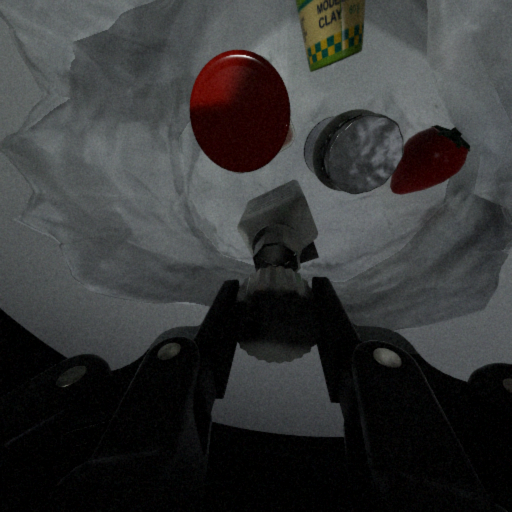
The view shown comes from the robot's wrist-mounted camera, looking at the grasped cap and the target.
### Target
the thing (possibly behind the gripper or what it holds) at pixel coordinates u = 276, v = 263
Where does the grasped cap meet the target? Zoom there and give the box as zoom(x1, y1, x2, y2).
zoom(180, 210, 350, 380)
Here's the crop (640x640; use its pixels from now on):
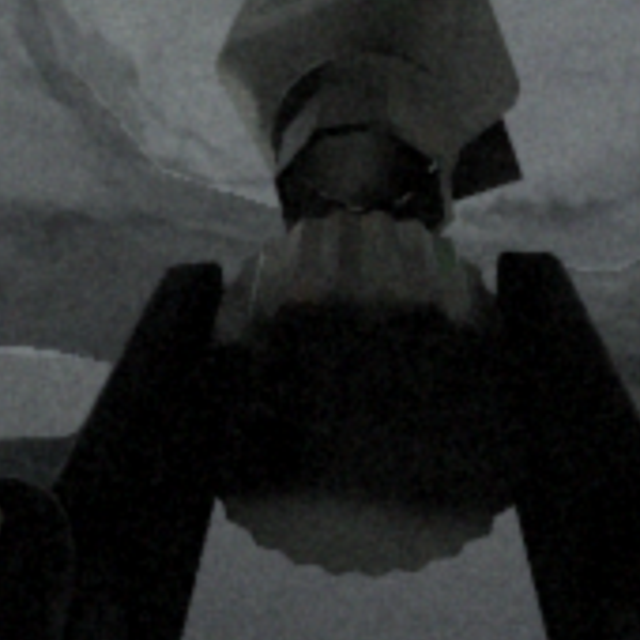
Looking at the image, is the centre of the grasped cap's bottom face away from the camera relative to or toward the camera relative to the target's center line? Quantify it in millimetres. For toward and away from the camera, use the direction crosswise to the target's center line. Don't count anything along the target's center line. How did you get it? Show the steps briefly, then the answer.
Leading end at (357, 341), target at (364, 201)
Gap along the axis ≈ 30.7 mm
Pushed straight on, it lands at (360, 199)
Its miss has a component of 1.2 px toward the camera
Scale that way ≈ 5.64 px/mm
Offset = 1.2 / 5.64 = 0.2 mm
So: Toward, 0.2 mm
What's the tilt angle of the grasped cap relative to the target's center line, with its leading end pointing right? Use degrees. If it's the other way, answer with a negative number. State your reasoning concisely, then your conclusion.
Leading end at (357, 341)
10 mm back along its center line: (358, 391)
If it were straight, that would be at (356, 406)
The difference has a component of 1.0 px right
At about 9.63 px/mm, that's 1.0 / 9.63 = 0.1 mm
Its rear end leans asin(0.1 / 10) = 1° that way, so its leading end points left
So: -1
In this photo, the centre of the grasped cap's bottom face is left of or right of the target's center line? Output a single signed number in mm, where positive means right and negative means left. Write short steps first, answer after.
Leading end at (357, 341), target at (364, 201)
Gap along the axis ≈ 30.7 mm
Pushed straight on, it lands at (360, 199)
Its miss has a component of 4.5 px left
Scale that way ≈ 6.7 px/mm
Offset = 4.5 / 6.7 = 0.7 mm
So: -0.7
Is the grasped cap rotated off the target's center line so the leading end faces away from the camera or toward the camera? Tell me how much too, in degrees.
Away, 12°
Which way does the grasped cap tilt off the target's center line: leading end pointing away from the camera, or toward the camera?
Away
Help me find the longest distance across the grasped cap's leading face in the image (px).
287 px
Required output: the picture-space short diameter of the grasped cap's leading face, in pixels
250 px
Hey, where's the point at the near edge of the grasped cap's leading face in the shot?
(359, 207)
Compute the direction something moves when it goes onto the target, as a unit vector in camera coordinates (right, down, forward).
[0.09, -0.50, 0.86]
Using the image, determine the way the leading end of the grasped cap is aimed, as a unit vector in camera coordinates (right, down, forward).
[0.09, -0.32, 0.94]
